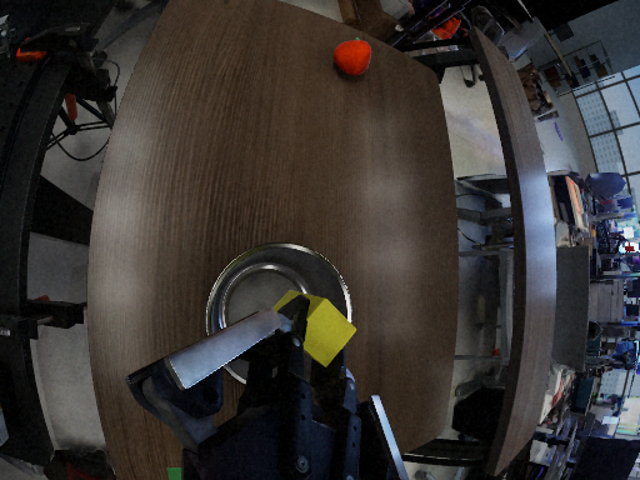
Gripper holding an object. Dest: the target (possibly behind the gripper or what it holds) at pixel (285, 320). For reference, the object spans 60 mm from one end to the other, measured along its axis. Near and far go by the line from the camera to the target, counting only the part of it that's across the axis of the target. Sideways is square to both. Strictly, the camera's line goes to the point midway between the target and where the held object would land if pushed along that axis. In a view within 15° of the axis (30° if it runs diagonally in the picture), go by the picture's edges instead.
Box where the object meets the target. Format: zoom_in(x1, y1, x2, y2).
zoom_in(110, 190, 360, 440)
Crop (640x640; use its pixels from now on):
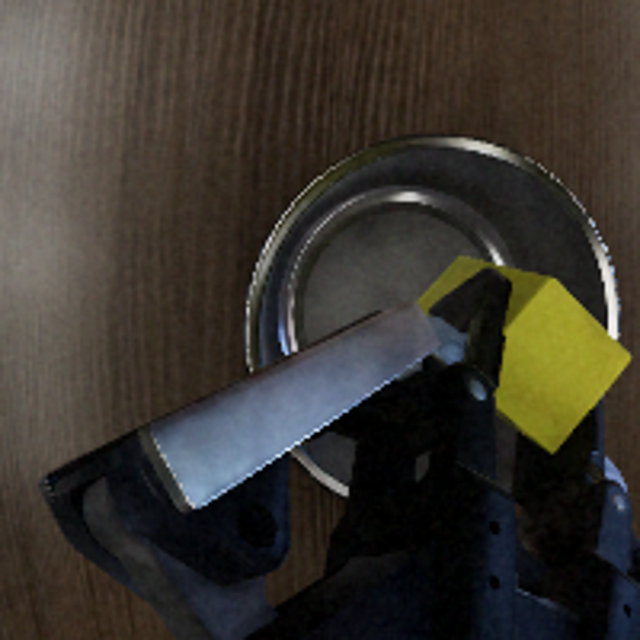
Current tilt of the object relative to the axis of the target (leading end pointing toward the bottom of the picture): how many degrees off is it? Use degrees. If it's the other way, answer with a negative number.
-1
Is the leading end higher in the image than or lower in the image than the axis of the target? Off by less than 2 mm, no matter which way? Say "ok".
Higher
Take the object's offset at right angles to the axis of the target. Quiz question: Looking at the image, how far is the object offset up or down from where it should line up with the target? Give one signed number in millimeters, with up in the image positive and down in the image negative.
+4.4 mm
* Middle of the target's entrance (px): (450, 334)
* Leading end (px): (461, 323)
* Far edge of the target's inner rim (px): (598, 397)
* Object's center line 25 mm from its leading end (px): (494, 338)
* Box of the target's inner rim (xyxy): [254, 142, 614, 511]
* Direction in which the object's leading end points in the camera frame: [-0.44, 0.09, 0.89]
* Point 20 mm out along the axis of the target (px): (475, 346)
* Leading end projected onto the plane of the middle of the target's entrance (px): (459, 322)
